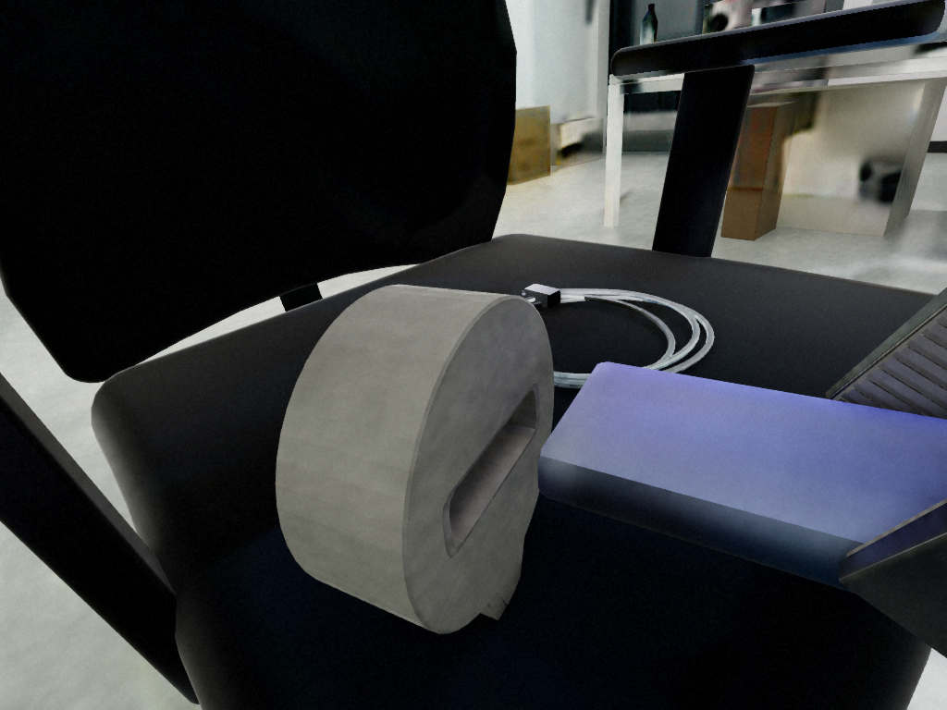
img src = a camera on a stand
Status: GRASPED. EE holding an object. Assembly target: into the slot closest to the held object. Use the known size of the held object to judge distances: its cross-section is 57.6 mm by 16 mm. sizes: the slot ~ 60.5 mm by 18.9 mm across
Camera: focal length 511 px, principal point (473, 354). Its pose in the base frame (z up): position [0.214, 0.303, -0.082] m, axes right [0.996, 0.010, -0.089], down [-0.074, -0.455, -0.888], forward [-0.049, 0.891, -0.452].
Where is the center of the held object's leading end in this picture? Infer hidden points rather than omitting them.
(568, 419)
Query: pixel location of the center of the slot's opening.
(499, 459)
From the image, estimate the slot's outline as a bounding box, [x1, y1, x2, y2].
[447, 384, 536, 554]
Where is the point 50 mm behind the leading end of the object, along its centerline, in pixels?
(753, 461)
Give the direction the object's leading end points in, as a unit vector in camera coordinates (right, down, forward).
[-0.87, -0.16, 0.46]
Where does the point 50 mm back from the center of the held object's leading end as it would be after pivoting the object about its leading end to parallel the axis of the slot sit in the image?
(753, 456)
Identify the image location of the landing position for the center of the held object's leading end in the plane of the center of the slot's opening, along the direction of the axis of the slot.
(516, 408)
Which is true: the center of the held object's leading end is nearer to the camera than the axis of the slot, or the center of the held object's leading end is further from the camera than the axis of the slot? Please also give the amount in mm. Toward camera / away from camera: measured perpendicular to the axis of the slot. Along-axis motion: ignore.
Further, 5.2 mm
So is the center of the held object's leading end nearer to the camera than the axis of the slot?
No
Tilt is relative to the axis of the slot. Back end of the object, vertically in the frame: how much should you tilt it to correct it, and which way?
2°, up
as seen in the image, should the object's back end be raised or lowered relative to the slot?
it should be raised.
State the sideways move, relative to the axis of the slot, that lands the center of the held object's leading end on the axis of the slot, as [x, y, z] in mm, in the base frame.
[-6.5, -12.8, -9.6]
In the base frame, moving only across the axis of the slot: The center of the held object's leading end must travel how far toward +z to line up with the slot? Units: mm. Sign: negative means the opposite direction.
-9.6
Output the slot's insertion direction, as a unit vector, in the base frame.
[-0.89, 0.45, 0.00]
